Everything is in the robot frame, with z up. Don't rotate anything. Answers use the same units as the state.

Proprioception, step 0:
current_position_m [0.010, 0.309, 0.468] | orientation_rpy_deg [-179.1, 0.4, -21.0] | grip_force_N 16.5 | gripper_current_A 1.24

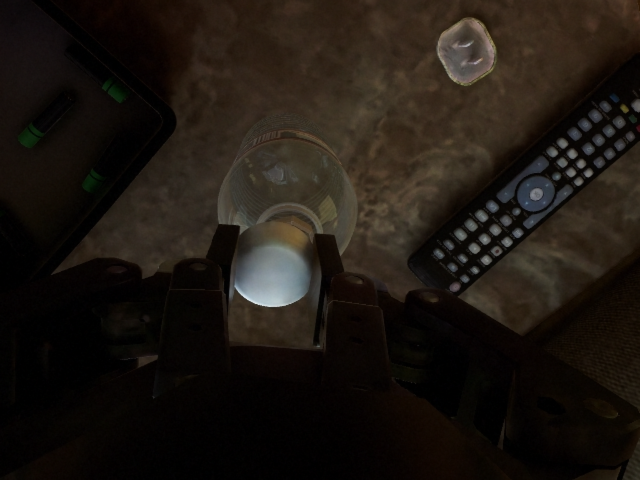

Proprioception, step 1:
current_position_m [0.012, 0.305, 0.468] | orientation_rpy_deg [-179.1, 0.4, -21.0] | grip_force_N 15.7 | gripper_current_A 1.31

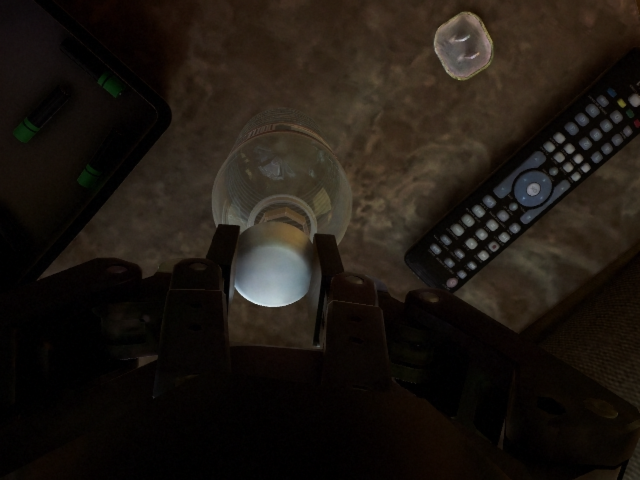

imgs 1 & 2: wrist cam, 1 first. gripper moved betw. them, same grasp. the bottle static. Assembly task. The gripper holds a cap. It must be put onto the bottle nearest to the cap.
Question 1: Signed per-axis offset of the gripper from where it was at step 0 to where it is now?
[0.002, -0.004, 0.000]
